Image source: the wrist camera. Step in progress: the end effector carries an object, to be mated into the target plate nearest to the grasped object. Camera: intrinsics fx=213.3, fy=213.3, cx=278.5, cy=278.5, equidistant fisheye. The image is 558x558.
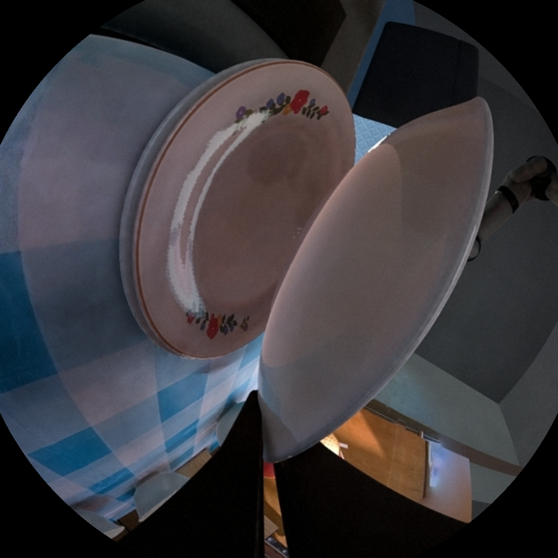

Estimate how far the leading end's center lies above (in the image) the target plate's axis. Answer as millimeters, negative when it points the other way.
1
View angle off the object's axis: 75.6°
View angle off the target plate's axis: 64.9°
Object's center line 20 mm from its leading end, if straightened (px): (368, 273)
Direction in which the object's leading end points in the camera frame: [-0.75, -0.52, 0.40]
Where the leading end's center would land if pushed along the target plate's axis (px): (290, 233)
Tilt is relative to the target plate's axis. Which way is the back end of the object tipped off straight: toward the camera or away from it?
The back end is tipped toward the camera.
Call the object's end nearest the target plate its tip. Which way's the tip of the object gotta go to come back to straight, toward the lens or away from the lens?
Toward
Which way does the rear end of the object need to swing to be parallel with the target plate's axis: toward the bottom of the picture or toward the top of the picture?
Up
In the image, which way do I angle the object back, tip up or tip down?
Tip down
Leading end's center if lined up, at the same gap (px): (333, 256)
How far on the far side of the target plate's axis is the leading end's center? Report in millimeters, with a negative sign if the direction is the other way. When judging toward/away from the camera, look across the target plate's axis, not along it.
1
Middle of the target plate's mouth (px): (289, 234)
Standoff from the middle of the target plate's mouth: 28 mm
